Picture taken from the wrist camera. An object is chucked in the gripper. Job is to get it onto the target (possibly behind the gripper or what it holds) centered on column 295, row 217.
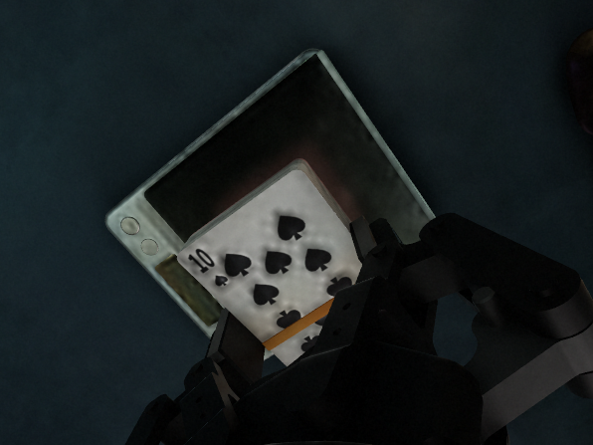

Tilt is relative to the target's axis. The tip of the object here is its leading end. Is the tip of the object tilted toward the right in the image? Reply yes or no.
no

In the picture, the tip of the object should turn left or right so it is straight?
right

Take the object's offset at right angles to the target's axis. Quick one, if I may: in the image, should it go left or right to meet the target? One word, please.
left

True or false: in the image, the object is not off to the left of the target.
True

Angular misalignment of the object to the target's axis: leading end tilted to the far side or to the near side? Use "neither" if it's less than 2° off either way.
near side

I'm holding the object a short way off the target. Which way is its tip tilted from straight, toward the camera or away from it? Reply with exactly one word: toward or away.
toward

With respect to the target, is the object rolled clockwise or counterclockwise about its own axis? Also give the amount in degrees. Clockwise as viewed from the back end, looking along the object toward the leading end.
1° clockwise

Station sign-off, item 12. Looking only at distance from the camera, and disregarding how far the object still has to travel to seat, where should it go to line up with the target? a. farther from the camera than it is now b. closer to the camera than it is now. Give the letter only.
b

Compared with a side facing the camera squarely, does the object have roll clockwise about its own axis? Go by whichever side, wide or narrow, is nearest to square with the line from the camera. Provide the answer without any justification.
no
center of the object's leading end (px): [305, 271]
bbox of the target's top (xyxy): [141, 50, 448, 348]
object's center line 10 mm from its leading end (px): [307, 284]
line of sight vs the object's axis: 32°
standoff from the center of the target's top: 16.3 mm
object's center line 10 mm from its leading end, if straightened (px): [304, 281]
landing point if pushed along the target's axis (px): [306, 258]
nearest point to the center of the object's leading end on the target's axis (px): [293, 228]
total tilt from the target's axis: 11°
